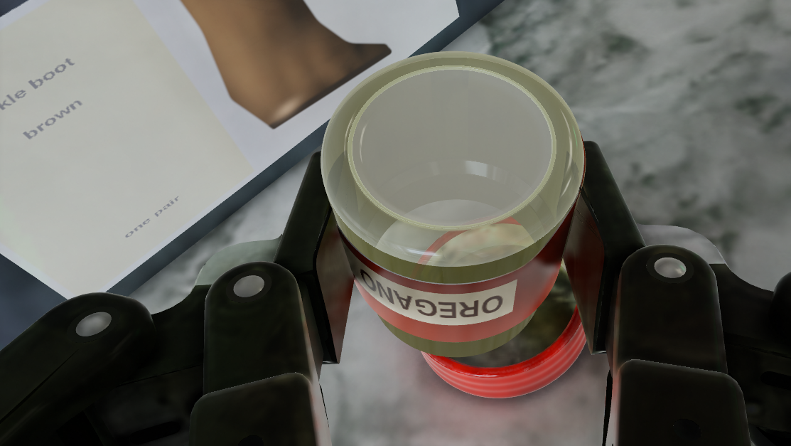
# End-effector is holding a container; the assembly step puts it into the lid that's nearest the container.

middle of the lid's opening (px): [493, 287]
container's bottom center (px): [455, 272]
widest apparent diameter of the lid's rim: 171 px
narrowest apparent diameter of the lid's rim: 146 px
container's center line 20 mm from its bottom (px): [454, 227]
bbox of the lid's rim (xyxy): [412, 219, 580, 368]
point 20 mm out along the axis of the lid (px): [478, 240]
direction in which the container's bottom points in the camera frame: [0.02, 0.53, 0.85]
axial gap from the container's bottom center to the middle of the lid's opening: 7.8 mm
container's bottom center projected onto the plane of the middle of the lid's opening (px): [462, 290]
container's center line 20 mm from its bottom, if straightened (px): [435, 221]

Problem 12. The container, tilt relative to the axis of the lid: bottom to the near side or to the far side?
far side

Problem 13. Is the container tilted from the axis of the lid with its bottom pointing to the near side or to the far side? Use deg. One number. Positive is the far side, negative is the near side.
8

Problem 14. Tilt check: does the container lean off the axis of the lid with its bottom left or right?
left

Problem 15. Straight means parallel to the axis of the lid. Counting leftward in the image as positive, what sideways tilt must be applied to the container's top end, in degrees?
9°

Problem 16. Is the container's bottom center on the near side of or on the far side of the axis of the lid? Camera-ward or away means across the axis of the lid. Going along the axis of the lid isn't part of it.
far side

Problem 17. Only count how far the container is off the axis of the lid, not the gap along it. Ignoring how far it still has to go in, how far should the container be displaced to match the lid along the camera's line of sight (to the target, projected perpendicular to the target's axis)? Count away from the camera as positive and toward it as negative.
-2.4 mm
